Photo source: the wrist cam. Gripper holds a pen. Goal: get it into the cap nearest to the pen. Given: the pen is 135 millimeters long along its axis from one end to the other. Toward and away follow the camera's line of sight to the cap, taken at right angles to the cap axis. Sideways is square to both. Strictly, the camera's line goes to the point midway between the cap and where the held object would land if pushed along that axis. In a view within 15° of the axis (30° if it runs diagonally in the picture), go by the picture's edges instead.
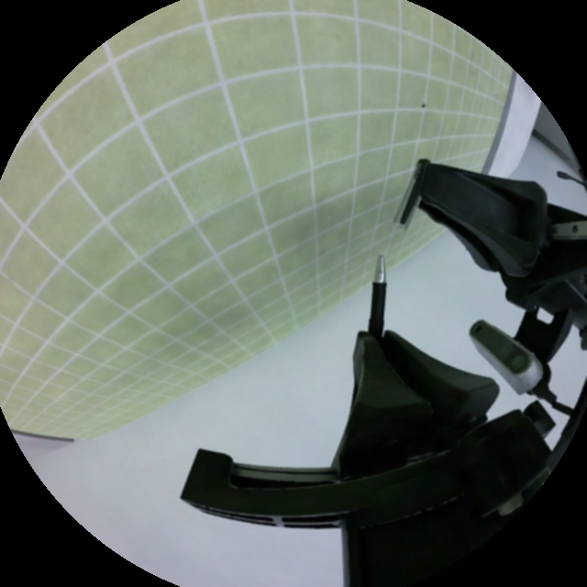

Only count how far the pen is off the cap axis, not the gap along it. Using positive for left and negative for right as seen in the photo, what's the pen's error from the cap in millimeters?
+2.7 mm

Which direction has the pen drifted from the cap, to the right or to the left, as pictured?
It has drifted to the left.

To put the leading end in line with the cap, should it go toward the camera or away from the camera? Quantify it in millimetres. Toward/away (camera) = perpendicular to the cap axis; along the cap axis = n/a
Hard to tell from this view: somewhere between 11.0 mm toward and 1.0 mm away. I'd look again from closer, or from another side.

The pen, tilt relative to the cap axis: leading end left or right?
Left

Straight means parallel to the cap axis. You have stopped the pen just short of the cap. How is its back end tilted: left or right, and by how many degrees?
Right, 25°

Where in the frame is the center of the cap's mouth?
(399, 226)

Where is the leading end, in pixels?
(380, 254)

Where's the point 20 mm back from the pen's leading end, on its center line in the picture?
(379, 290)

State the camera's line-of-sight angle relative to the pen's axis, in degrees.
87°

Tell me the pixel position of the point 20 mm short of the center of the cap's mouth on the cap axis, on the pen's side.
(384, 258)

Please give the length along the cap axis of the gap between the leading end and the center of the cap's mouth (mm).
19.0 mm

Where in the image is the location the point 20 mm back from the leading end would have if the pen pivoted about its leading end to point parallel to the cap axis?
(364, 286)

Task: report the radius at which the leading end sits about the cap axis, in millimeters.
3.6 mm
